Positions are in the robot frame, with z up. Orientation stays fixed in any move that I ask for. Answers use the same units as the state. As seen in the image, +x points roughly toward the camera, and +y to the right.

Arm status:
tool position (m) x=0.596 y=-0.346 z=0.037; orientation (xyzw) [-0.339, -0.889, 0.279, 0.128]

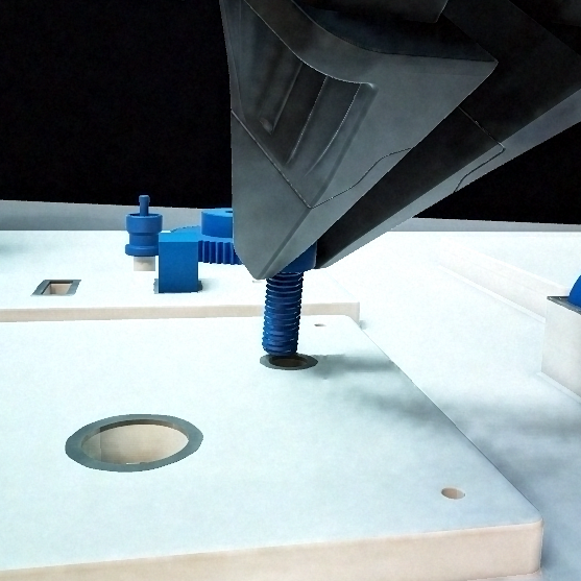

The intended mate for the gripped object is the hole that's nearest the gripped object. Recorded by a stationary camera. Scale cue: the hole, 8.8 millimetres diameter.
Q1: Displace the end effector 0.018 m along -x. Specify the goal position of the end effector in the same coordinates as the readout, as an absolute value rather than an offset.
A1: x=0.578 y=-0.346 z=0.037
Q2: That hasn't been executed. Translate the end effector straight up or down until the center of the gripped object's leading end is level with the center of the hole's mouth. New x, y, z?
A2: x=0.596 y=-0.346 z=0.035
